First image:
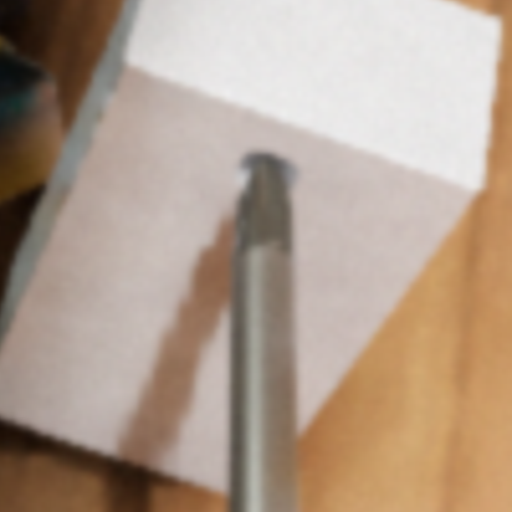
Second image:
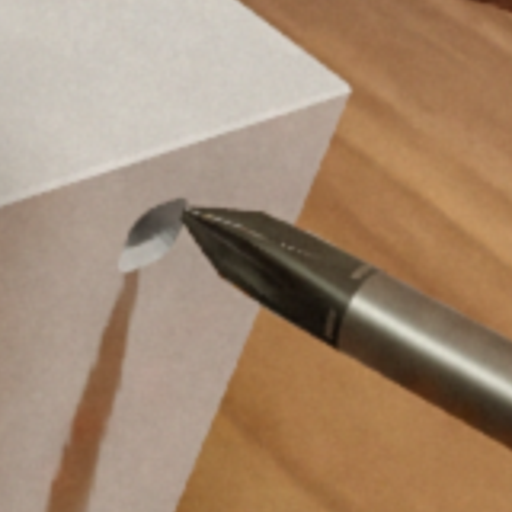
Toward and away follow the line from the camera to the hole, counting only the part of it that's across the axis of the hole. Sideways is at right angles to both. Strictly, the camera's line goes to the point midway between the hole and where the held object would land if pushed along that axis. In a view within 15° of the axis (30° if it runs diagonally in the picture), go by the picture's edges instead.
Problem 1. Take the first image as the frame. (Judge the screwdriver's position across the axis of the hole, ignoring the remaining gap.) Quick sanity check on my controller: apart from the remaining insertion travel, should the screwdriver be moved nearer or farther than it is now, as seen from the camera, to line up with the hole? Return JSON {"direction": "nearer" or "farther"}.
{"direction": "farther"}

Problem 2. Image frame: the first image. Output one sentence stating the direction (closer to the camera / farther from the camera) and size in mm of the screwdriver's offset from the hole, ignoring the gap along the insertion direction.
The screwdriver is 5.2 mm closer to the camera.

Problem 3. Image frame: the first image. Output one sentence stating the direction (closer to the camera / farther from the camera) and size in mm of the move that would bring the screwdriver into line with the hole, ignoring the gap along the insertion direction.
Move it 5.2 mm farther from the camera.

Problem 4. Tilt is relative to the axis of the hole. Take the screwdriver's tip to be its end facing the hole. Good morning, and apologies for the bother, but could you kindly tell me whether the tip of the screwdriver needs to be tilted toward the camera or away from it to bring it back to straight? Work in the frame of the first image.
Toward

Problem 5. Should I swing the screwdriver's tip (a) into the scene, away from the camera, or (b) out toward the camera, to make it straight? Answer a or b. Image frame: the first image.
b

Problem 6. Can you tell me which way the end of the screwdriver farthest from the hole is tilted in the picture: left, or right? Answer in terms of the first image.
Right

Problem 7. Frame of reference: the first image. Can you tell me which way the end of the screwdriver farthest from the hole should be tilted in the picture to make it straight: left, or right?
Left
